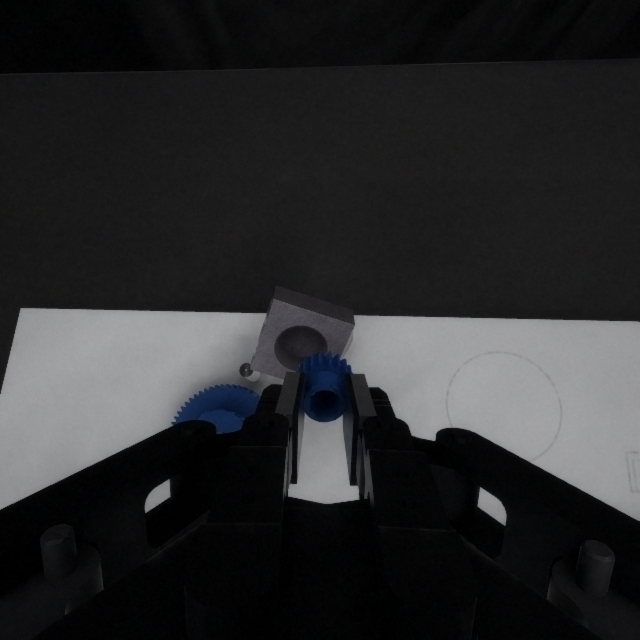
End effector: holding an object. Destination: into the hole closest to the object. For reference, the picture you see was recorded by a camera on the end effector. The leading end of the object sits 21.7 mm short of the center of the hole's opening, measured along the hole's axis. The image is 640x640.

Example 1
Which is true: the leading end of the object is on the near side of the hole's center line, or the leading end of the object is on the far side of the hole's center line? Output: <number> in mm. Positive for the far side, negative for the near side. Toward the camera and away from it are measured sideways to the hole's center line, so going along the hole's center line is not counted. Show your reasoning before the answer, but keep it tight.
Leading end at (324, 376), hole at (301, 349)
Gap along the axis ≈ 21.7 mm
Pushed straight in, it lands at (324, 348)
Its miss has a component of 1.2 px to the near side
Scale that way ≈ 1.98 px/mm
Offset = 1.2 / 1.98 = 0.6 mm
So: -0.6

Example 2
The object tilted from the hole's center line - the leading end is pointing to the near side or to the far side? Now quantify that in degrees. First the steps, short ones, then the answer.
If it were straight, the object would be seen about 34° from end-on
It's seen about 28° from end-on
Its rear end leans 34 - 28 = 6° to the near side, so its leading end points to the far side
So: 6° to the far side

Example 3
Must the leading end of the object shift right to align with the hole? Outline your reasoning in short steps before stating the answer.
Leading end at (324, 376), hole at (301, 349)
Gap along the axis ≈ 21.7 mm
Pushed straight in, it lands at (324, 348)
Its miss has a component of 23.1 px right
Scale that way ≈ 2.29 px/mm
Offset = 23.1 / 2.29 = 10.1 mm
So: no

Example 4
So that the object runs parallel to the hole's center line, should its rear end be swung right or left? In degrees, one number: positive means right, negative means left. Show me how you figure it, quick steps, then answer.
Leading end at (324, 376)
20 mm back along its center line: (324, 403)
If it were straight, that would be at (325, 408)
The difference has a component of 0.6 px left
At about 2.85 px/mm, that's 0.6 / 2.85 = 0.2 mm
Its rear end leans asin(0.2 / 20) = 1° that way, so its leading end points right
So: 1

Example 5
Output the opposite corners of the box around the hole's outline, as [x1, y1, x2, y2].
[274, 325, 327, 371]

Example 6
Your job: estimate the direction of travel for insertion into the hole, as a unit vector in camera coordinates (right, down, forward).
[0.00, -0.44, 0.90]

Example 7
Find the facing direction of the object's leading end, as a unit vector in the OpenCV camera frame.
[0.01, -0.35, 0.94]
